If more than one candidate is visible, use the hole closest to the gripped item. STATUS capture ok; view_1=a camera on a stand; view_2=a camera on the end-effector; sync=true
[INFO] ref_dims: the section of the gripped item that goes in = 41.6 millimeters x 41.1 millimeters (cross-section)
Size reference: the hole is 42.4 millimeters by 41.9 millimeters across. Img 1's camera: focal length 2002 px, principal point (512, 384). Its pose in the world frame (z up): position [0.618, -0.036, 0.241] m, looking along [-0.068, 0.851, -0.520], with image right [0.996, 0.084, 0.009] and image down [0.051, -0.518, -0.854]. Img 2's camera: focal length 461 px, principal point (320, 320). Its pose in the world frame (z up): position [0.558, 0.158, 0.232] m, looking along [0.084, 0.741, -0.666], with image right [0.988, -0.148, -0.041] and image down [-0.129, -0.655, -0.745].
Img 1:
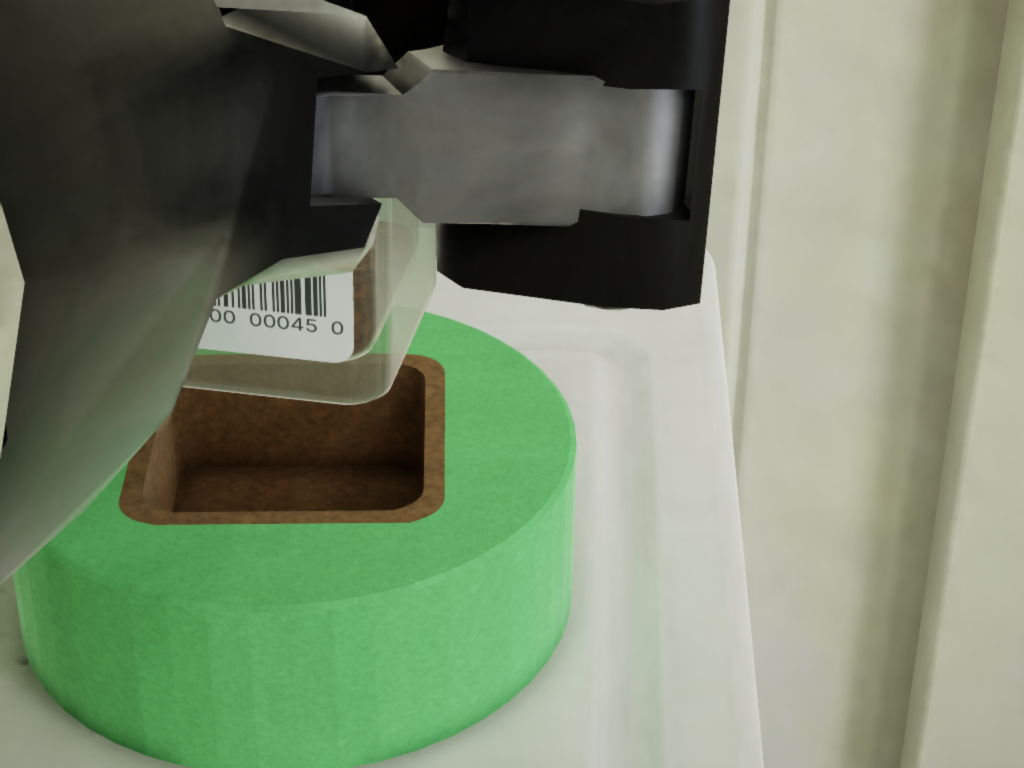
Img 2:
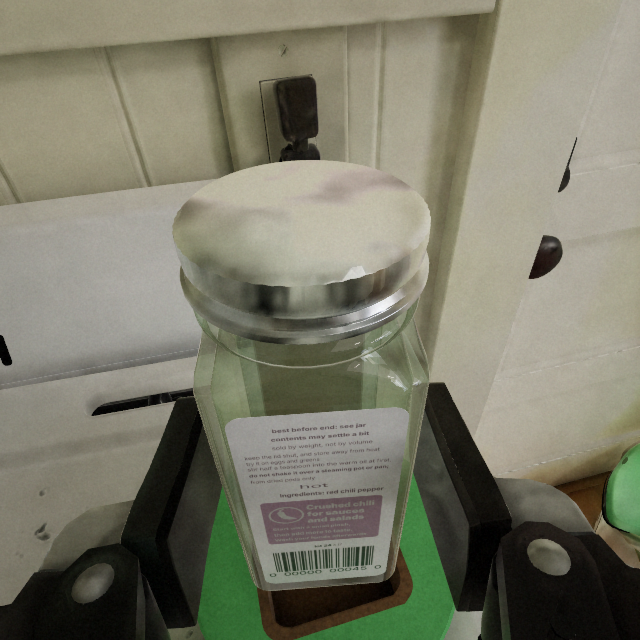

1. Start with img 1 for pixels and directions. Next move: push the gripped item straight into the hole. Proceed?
No. Twist the gripped item 11 degrees counterclockwise, as seen from its rear end. Then guide it straight in.
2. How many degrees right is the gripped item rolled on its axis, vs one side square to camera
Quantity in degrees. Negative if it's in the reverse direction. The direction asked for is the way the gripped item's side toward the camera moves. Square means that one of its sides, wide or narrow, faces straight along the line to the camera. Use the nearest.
-16
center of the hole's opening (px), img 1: (290, 433)
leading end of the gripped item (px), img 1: (282, 334)
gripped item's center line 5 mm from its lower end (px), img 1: (281, 305)
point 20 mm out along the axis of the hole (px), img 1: (283, 321)
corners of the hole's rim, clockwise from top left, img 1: (171, 364), (425, 362), (423, 510), (137, 512)
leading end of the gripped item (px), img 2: (320, 518)
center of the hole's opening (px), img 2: (323, 542)
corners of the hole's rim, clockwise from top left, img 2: (252, 501), (362, 471), (406, 590), (274, 632)
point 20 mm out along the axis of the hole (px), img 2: (321, 515)
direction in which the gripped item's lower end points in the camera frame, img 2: [0.03, 0.76, 0.65]
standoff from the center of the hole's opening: 17.7 mm
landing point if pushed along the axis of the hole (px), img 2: (322, 542)
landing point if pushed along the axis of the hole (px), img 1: (288, 432)
